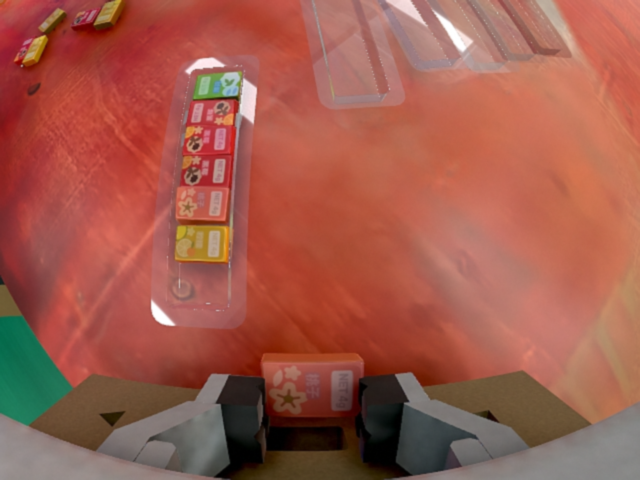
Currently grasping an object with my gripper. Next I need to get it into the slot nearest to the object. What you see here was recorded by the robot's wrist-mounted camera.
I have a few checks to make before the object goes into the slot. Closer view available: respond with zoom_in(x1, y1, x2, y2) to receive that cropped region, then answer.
zoom_in(180, 240, 420, 480)
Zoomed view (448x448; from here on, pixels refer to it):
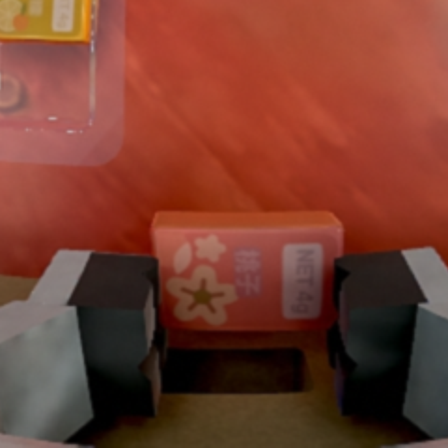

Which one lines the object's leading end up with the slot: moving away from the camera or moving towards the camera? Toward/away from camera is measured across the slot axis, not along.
Away
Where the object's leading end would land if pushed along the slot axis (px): (247, 374)

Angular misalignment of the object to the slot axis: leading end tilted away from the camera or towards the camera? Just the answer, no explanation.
Towards

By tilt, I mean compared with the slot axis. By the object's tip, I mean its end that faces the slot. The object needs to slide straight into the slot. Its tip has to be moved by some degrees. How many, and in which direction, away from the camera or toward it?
5 degrees, away from the camera.
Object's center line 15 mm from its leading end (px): (245, 236)
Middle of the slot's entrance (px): (210, 370)

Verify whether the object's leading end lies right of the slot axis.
Yes
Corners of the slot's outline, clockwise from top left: (118, 345), (307, 346), (315, 391), (105, 389)
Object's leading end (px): (246, 327)
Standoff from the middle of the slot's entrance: 9.5 mm
